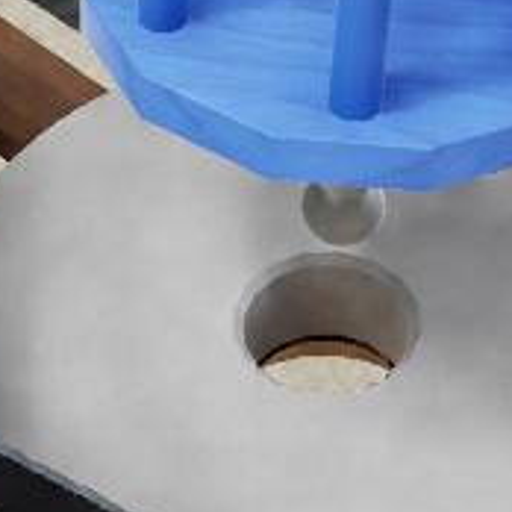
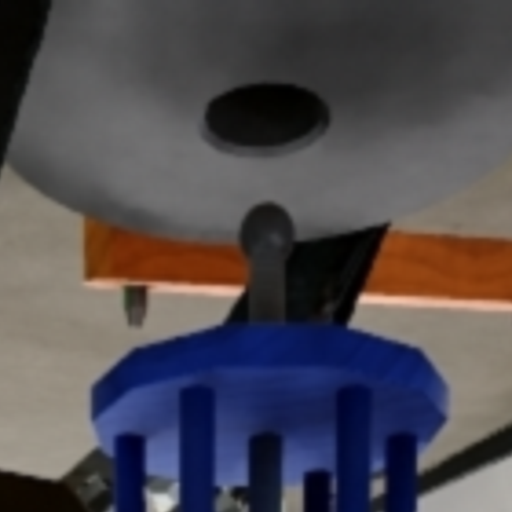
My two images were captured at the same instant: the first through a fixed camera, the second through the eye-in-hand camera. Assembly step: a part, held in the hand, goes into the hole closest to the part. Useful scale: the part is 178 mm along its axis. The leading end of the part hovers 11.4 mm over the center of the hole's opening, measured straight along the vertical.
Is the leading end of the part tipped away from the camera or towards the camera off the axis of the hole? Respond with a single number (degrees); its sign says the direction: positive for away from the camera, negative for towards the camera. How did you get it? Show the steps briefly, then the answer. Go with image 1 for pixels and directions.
If it were straight, the part would be seen about 42° from end-on
It's seen about 48° from end-on
Its back end leans 48 - 42 = 6° away from the camera, so its leading end points towards the camera
Final answer: -6
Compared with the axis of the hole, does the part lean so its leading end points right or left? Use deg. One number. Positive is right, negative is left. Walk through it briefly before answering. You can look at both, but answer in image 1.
Leading end at (340, 236)
20 mm back along its center line: (355, 72)
If it were straight, that would be at (342, 87)
The difference has a component of 12.1 px right
At about 11.06 px/mm, that's 12.1 / 11.06 = 1.1 mm
Its back end leans asin(1.1 / 20) = 3° that way, so its leading end points left
Final answer: -3
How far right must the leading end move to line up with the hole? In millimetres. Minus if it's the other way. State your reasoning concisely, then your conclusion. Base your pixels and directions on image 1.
Leading end at (340, 236), hole at (326, 322)
Gap along the axis ≈ 11.4 mm
Pushed straight in, it lands at (338, 313)
Its miss has a component of 11.9 px right
Scale that way ≈ 10.09 px/mm
Offset = 11.9 / 10.09 = 1.2 mm
Final answer: -1.2
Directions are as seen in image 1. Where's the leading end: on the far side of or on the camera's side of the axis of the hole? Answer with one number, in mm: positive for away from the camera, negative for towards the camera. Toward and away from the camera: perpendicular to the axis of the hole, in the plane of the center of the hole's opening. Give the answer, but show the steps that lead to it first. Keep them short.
Image 1: leading end at (340, 236), hole at (326, 322)
Image 2: leading end at (266, 206), hole at (264, 122)
Let g be the gap along the axis, d the offset away from image 1's camera, and s the offset to the right in image 1
s ≈ 1.2 mm
In image 1 it looks 8.3 mm out along the axis: 0.65 g + 0.76 d = 8.3
In image 2 it looks 9.4 mm out along the axis: 0.89 g - 0.4 d - 0.22 s = 9.4
Solving: g = 11.4 mm, d = 1.2 mm
Final answer: 1.2
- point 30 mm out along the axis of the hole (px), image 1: (329, 108)
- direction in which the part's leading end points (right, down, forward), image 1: [-0.02, 0.72, 0.70]
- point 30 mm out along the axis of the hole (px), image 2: (263, 351)
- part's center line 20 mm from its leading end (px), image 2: (266, 352)
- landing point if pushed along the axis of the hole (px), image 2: (267, 116)
